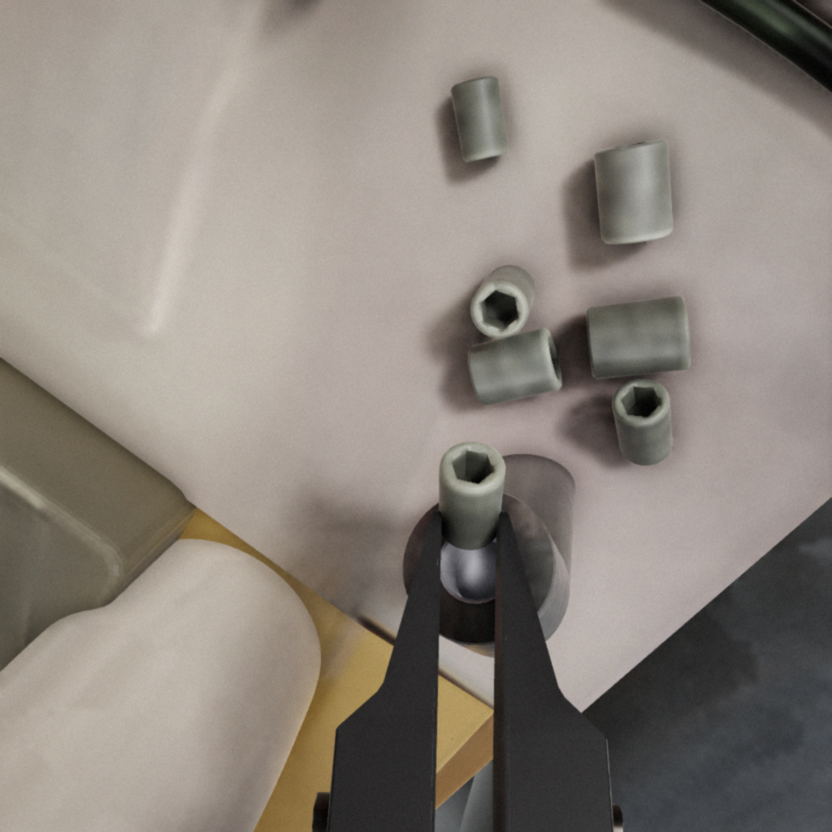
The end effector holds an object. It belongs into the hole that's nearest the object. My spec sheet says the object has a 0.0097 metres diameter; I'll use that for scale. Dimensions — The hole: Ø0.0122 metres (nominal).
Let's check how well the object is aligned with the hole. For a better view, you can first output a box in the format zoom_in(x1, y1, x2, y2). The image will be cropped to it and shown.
zoom_in(370, 440, 590, 660)
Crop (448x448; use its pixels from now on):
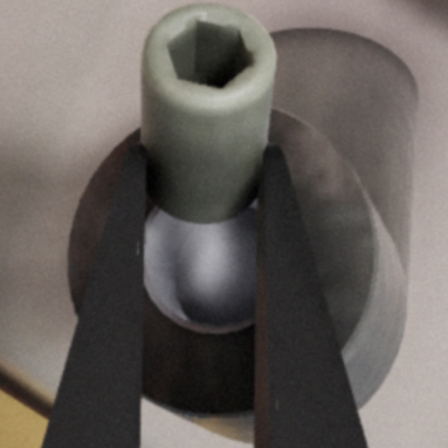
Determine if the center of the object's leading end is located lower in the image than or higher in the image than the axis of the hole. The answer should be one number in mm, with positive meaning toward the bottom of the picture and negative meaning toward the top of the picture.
-5
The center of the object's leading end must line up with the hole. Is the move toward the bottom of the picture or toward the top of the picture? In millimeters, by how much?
5 mm down
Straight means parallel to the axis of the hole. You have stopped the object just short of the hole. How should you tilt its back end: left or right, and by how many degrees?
Left, 15°
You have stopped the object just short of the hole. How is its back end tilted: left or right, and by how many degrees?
Right, 15°
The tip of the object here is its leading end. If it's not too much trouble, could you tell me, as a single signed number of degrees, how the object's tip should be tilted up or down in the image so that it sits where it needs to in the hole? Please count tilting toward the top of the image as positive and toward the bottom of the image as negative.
+17°
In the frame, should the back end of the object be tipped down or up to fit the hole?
down
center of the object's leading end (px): (201, 175)
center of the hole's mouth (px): (216, 251)
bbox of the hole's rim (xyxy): [145, 178, 290, 326]
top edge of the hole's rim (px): (214, 178)
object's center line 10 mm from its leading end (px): (205, 103)
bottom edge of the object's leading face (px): (204, 229)
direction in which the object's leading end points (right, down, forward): [0.02, 0.66, 0.75]
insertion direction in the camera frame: [0.29, 0.38, 0.88]
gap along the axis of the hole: 7 mm
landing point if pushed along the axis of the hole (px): (219, 195)
